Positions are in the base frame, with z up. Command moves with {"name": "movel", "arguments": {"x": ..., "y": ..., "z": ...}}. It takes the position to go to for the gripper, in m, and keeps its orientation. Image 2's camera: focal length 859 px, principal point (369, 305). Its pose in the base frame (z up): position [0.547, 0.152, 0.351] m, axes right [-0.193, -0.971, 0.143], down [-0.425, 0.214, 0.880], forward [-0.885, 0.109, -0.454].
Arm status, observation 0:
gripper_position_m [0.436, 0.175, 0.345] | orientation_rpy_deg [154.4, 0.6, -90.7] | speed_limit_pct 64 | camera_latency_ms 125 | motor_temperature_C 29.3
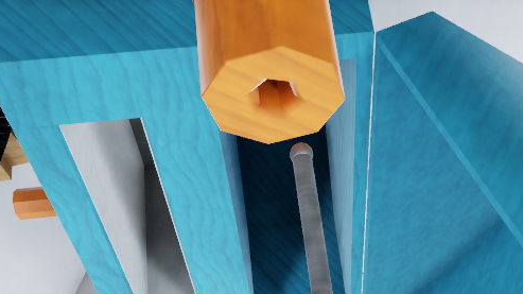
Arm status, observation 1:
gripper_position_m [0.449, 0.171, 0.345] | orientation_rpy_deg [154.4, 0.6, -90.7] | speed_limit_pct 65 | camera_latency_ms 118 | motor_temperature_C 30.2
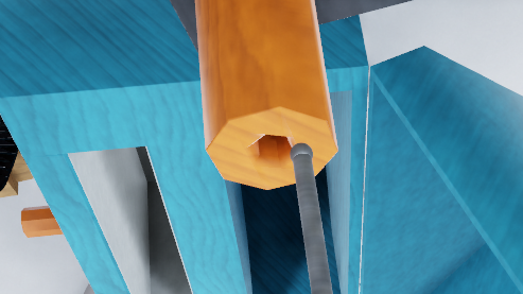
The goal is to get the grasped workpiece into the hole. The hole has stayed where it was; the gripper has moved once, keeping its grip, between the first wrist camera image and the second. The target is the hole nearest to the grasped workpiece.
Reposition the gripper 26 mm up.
{"name": "movel", "arguments": {"x": 0.449, "y": 0.171, "z": 0.371}}
